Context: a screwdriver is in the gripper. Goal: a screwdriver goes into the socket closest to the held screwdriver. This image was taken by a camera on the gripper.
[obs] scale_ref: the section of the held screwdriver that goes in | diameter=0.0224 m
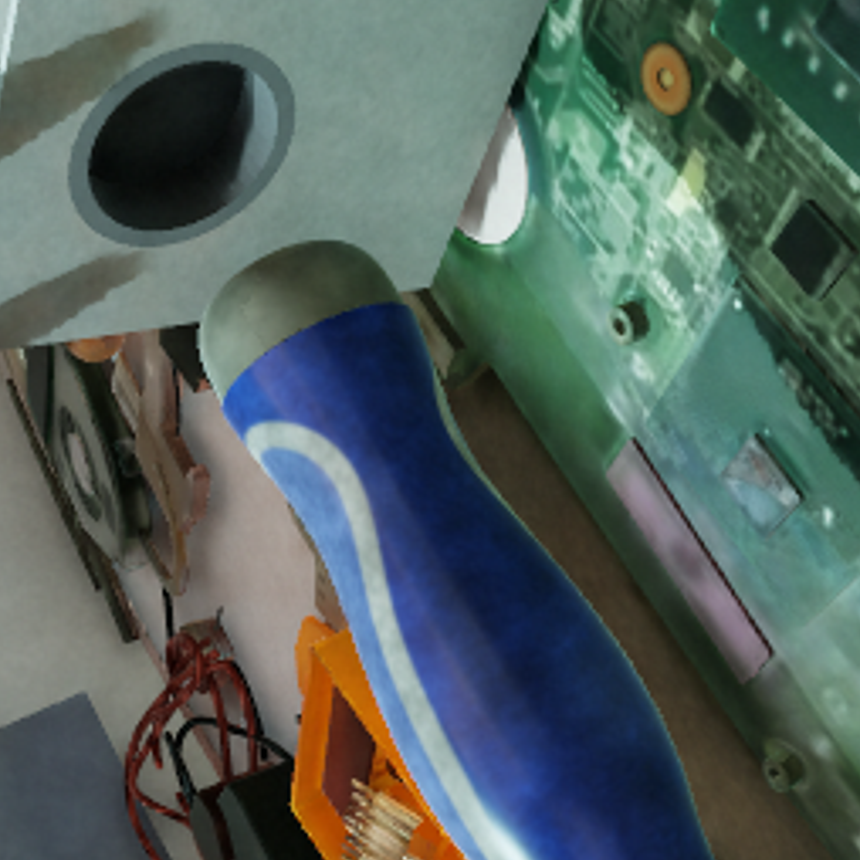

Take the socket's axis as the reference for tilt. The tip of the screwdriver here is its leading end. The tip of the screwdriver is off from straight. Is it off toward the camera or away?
toward

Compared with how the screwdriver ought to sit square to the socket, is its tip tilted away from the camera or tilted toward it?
Toward it
